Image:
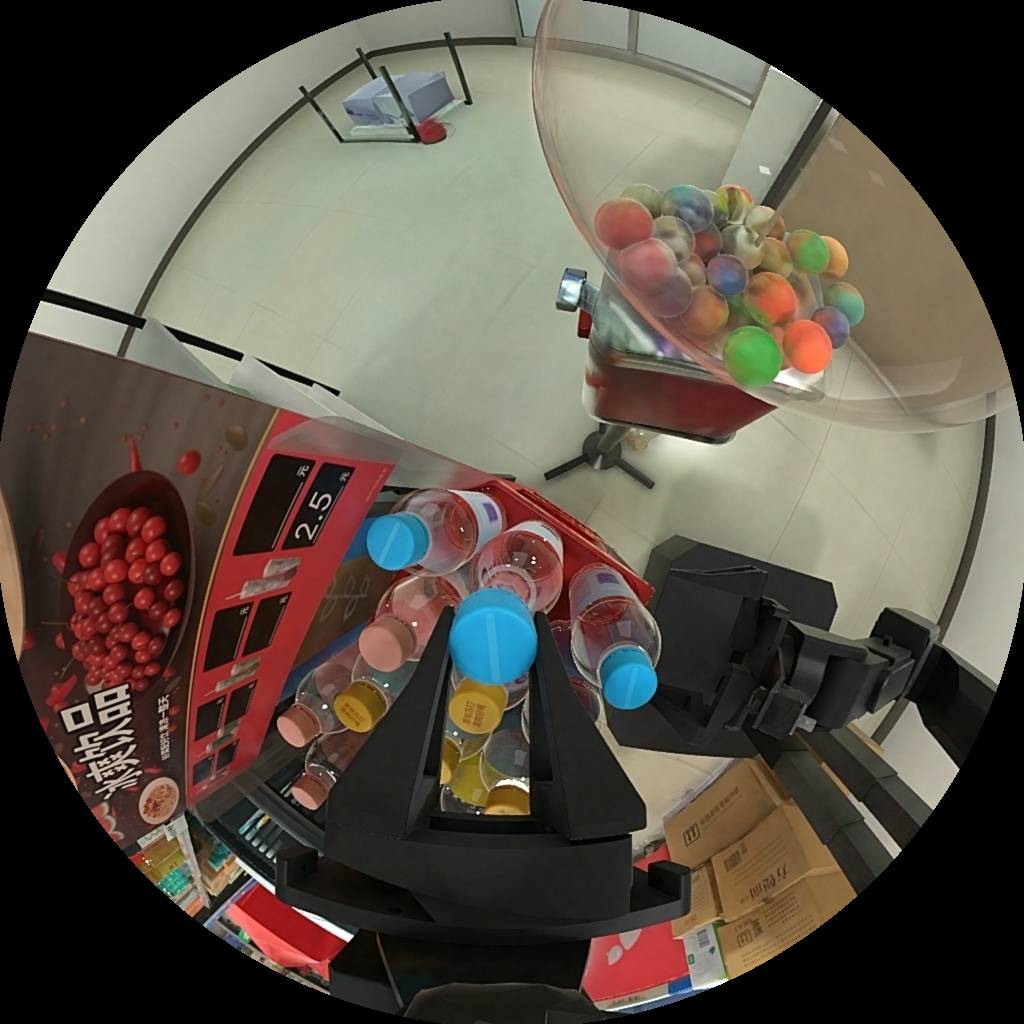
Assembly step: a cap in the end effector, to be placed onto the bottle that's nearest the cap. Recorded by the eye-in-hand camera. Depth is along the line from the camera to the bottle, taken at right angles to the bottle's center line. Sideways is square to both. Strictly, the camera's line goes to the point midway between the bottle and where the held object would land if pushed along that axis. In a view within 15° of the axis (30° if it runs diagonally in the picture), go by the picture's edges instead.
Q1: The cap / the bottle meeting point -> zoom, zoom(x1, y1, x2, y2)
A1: zoom(430, 550, 590, 710)
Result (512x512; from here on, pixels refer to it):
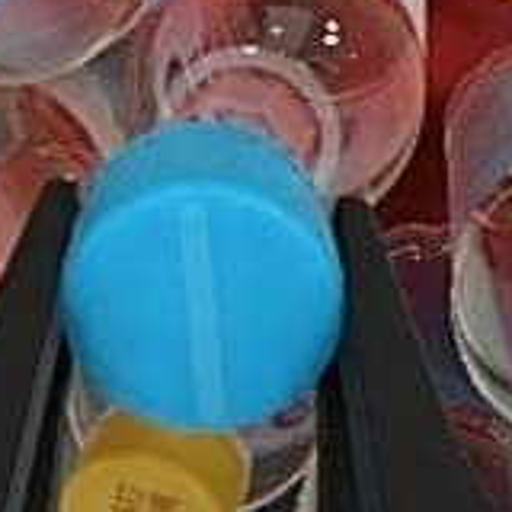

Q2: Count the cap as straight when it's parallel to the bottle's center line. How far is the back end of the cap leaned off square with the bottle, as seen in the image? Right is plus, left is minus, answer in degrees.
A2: 10°

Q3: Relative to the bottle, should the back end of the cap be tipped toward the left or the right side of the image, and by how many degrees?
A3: Toward the left side, 10 degrees

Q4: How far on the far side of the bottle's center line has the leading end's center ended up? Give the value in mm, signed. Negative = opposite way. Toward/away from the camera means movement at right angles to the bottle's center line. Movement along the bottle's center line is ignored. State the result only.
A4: -5.5
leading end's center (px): (202, 243)
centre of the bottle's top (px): (227, 170)
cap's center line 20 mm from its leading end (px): (202, 314)
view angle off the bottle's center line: 19 degrees
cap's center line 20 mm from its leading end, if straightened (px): (164, 310)
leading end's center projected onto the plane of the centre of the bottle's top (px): (256, 148)
